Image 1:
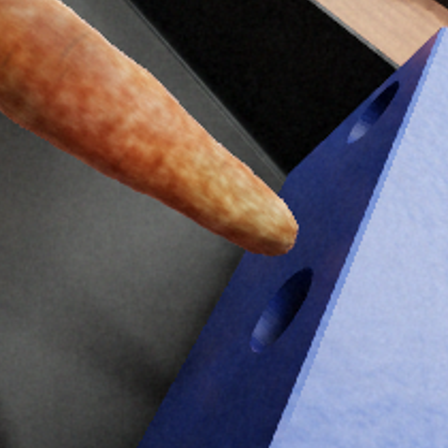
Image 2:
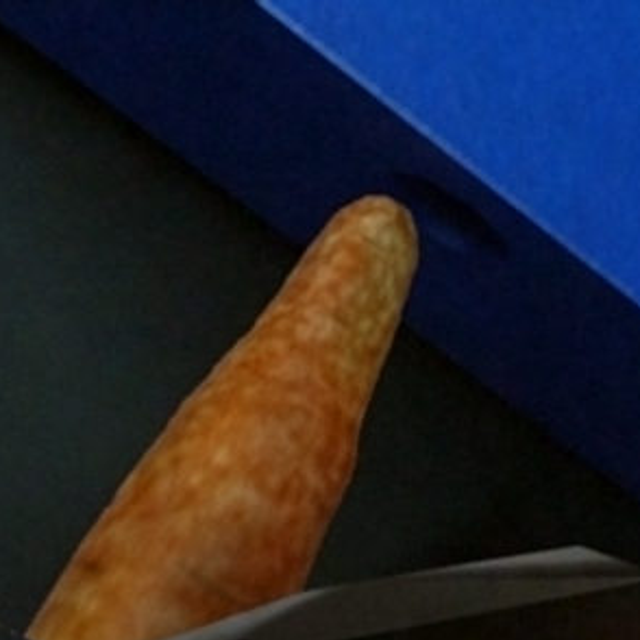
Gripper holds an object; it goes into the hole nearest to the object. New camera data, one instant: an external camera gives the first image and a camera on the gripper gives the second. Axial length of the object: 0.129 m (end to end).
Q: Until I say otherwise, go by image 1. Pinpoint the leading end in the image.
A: [294, 246]

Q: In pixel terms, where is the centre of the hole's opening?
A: [280, 309]

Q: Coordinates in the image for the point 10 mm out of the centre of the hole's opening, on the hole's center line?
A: [212, 258]

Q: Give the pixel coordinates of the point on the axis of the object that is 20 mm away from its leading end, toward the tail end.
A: [164, 156]

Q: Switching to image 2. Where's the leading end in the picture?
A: [395, 199]

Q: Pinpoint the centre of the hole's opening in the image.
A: [444, 217]

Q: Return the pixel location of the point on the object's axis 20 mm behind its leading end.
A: [292, 399]

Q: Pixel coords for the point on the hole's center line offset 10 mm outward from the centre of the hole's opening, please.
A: [385, 309]

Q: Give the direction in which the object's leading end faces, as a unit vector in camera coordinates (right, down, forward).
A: [0.46, -0.89, 0.09]

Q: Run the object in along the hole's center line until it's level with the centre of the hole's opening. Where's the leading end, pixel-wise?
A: [415, 169]

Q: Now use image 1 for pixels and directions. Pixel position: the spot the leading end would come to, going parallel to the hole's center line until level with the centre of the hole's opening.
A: [317, 262]

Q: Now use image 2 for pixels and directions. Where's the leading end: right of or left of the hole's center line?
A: Left

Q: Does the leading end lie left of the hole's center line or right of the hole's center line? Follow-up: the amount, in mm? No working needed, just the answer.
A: 4 mm left

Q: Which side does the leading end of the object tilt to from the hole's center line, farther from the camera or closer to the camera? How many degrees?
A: 4° farther

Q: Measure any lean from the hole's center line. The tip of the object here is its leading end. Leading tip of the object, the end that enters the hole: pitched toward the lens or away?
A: Away

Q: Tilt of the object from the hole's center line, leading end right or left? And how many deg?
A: 5° left

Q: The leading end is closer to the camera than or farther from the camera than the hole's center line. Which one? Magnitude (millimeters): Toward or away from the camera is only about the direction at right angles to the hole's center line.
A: 7 mm closer

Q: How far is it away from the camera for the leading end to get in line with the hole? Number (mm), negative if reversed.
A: 7
